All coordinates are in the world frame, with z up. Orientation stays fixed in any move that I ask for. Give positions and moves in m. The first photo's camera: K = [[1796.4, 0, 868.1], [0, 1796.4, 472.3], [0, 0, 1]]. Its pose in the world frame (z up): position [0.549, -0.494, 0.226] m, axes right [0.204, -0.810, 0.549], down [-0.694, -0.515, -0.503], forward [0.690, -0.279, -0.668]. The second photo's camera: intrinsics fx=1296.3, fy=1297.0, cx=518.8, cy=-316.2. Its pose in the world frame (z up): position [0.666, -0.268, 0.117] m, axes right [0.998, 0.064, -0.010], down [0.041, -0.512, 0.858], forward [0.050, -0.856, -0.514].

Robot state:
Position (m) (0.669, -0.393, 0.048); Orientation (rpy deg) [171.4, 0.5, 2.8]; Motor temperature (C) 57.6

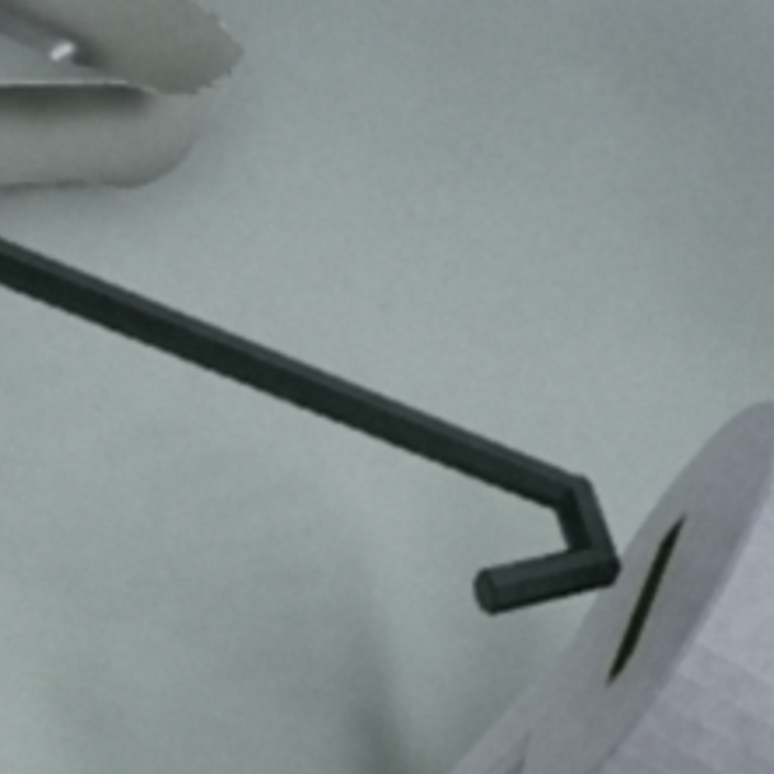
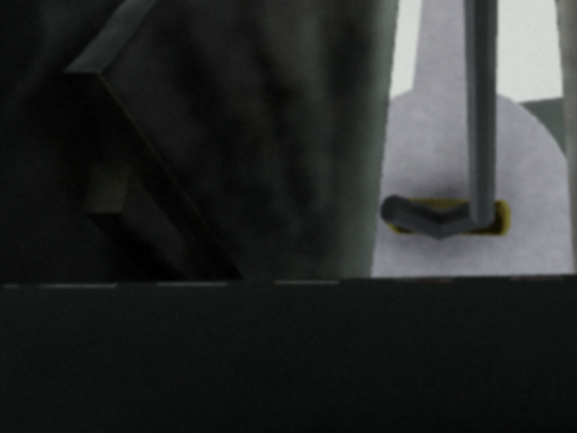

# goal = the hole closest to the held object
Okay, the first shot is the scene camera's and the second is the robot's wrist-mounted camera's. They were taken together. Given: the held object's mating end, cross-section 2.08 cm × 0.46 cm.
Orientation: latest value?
[171.4, 0.5, 2.8]

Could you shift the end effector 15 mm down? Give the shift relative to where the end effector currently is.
(0.000, 0.000, -0.015)
